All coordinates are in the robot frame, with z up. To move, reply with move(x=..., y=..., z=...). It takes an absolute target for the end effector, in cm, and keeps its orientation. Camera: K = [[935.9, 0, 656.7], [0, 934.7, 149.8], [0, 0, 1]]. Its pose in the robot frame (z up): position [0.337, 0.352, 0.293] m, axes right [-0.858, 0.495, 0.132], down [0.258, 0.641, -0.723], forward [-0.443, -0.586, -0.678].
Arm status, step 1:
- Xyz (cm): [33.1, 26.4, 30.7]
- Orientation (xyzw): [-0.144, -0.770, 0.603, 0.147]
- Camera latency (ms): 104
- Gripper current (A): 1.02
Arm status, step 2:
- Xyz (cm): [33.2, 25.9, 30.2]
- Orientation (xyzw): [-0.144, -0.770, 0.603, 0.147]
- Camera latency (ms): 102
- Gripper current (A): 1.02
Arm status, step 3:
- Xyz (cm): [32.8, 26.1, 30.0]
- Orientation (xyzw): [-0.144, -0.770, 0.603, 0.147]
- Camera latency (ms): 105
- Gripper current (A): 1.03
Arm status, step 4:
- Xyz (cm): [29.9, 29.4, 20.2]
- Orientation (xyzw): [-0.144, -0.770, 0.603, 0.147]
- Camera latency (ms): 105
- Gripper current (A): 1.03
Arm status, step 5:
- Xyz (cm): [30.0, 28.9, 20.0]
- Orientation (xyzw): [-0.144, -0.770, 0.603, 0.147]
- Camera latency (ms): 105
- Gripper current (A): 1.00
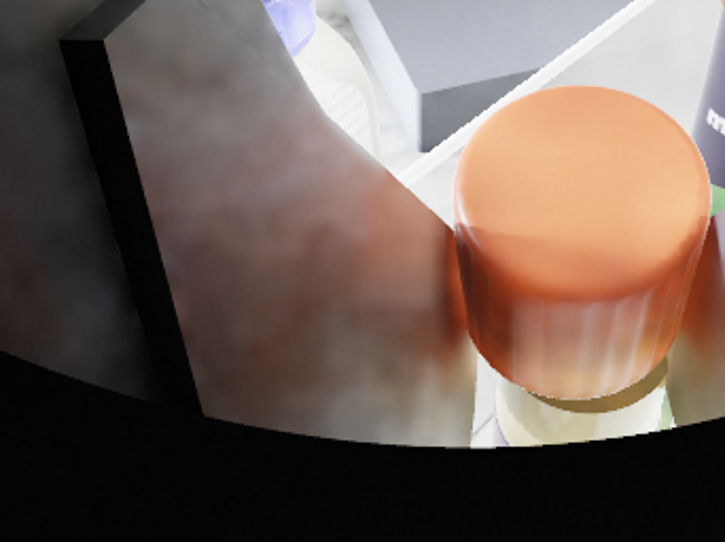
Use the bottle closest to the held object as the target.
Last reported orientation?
[-0.144, -0.770, 0.603, 0.147]

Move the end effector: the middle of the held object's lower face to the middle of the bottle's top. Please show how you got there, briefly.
Now at [30.0, 28.9, 20.0]
Move by [-0.3, -0.1, -1.1]
x: 30.0 - 0.3 = 29.7
y: 28.9 - 0.1 = 28.8
z: 20.0 - 1.1 = 18.9
Final answer: move(x=29.7, y=28.8, z=18.9)
